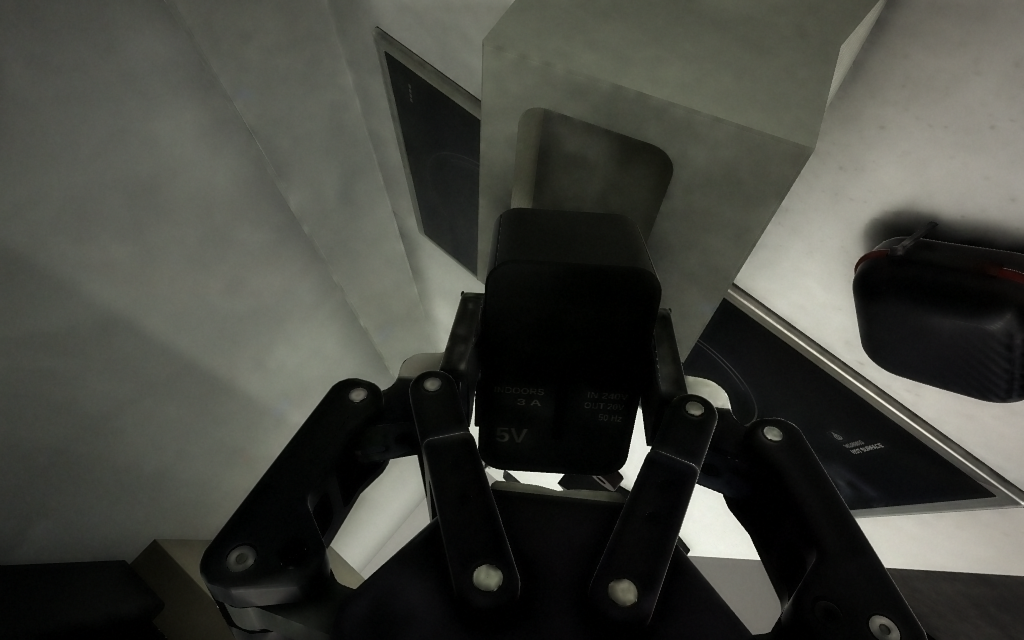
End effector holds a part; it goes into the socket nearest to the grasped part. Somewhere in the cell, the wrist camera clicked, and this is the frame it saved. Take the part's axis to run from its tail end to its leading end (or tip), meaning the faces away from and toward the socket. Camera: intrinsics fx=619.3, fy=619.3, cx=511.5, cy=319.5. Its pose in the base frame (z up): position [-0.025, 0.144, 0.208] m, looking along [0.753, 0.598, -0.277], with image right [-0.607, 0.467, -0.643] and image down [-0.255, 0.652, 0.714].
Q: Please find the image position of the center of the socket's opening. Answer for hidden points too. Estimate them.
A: (578,216)

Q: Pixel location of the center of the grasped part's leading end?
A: (557,312)

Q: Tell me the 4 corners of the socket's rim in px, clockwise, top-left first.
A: (520,99), (680,154), (622,306), (506,260)

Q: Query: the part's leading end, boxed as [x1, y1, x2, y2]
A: [485, 204, 644, 401]

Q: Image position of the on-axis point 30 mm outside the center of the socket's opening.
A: (544,280)

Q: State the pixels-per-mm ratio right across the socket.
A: 3.0

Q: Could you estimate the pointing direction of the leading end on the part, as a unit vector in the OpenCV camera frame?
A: [0.03, -0.51, 0.86]

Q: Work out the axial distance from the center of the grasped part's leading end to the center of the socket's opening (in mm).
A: 24

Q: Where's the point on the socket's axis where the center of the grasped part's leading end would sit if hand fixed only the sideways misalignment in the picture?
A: (552,266)

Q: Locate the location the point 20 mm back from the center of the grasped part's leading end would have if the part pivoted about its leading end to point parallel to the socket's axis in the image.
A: (535,357)

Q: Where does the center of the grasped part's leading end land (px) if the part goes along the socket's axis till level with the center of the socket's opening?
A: (581,263)

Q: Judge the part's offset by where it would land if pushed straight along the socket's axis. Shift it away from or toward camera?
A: Toward

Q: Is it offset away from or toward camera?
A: Away

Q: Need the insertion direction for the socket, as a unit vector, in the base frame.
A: [0.33, 0.00, -0.94]

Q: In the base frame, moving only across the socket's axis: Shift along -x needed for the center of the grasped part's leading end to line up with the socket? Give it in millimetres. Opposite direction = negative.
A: 8

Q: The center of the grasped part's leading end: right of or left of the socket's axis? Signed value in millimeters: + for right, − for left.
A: 8

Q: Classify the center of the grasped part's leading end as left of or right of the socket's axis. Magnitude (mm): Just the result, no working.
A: 8 mm right

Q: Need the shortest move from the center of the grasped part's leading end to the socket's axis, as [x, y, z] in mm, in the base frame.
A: [-8.5, -21.8, -3.0]

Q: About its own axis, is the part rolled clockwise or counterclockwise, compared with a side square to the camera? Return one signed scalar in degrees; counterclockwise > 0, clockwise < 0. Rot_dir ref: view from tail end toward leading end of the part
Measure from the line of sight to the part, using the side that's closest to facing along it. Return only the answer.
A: -9

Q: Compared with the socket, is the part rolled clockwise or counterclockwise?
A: counterclockwise

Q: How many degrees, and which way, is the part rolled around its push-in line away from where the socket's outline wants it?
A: 6° counterclockwise.

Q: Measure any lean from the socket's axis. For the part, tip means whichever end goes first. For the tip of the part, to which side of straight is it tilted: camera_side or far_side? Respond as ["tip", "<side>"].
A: ["tip", "far_side"]

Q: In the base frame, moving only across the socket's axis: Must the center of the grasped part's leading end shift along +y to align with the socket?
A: no
